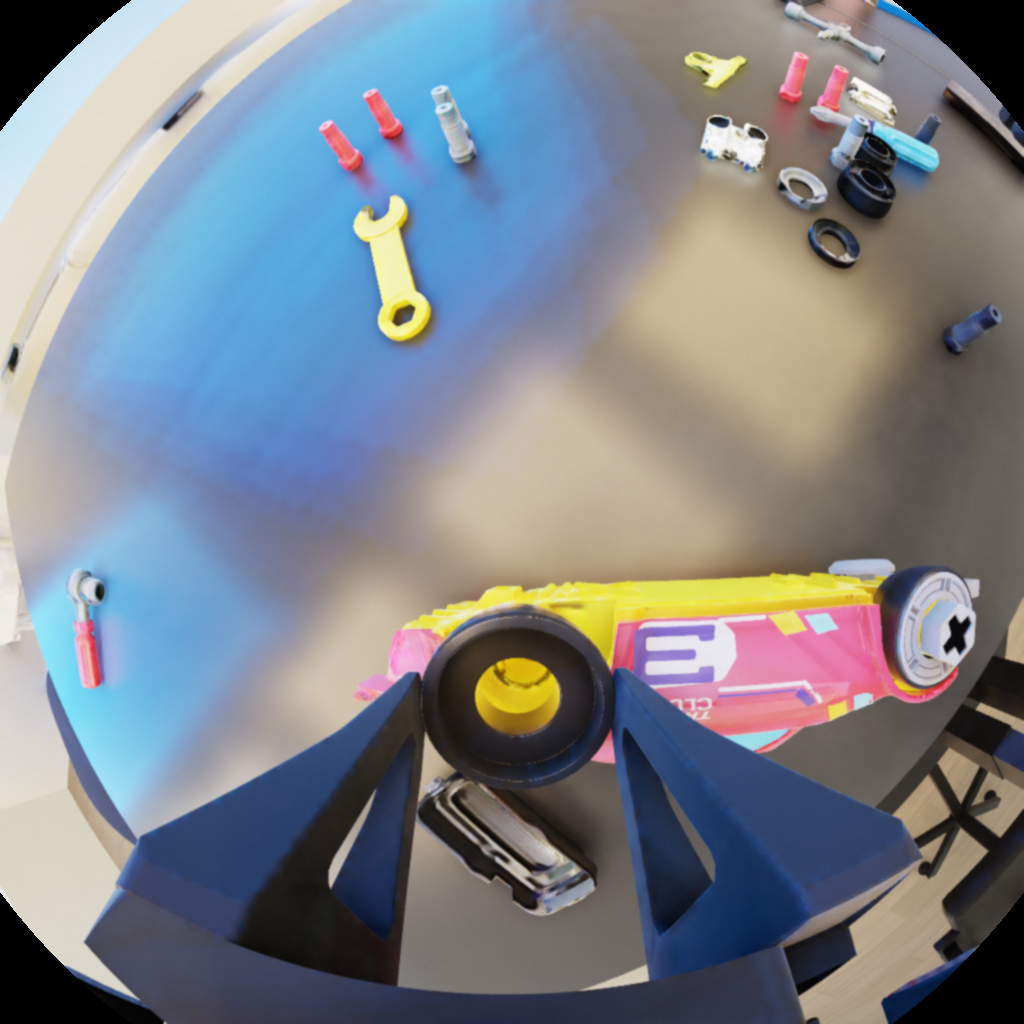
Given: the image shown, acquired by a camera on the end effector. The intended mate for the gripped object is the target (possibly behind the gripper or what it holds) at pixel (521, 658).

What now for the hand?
Tilt the gripped object's back end 11° left, pivoting on its leading end. Shift the gripped object 5 mm toward the top of the picture. Then guide it straight on.
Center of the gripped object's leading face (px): (517, 678)
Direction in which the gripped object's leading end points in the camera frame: [0.01, 0.05, 1.00]
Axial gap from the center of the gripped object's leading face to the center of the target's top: 5 mm
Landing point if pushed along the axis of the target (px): (520, 674)
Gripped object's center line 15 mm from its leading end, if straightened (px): (506, 696)
